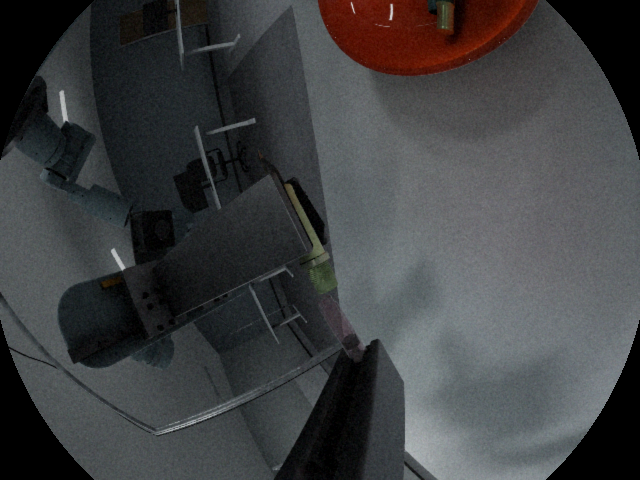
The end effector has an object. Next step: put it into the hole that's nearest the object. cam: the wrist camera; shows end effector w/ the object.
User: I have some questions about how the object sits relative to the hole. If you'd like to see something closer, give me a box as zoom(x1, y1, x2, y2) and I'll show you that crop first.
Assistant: zoom(270, 240, 390, 360)
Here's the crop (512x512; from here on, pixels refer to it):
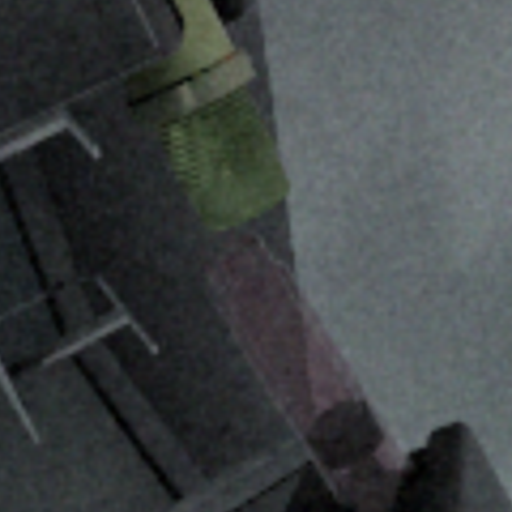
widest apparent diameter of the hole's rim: 83 px
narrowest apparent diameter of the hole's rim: 16 px
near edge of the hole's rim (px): (254, 216)
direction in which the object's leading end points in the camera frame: [-0.50, -0.86, -0.05]
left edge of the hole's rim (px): (211, 227)
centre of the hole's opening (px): (249, 209)
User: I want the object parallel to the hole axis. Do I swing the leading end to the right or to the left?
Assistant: right
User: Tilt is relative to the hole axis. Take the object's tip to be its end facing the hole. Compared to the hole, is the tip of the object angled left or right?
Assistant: Left.
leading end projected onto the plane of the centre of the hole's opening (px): (216, 225)
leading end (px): (230, 251)
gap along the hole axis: 2.6 mm
